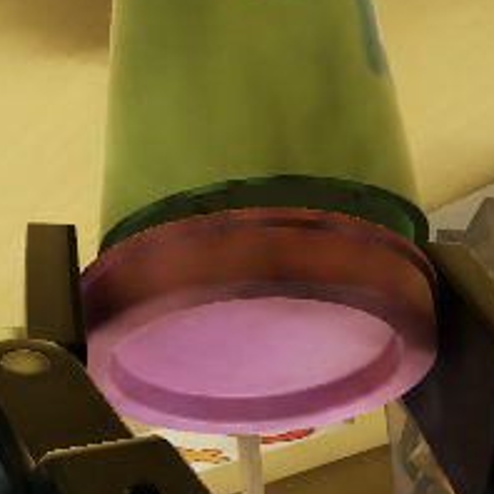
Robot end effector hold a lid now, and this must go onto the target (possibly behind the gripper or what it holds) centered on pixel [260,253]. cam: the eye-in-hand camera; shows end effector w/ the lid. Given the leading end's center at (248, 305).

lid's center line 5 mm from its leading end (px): (251, 338)
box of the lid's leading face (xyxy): [66, 206, 436, 381]
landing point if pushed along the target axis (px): (244, 254)
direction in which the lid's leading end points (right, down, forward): [0.00, -0.87, 0.50]
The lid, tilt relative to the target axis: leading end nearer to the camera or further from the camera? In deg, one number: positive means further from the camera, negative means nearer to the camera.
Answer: +6
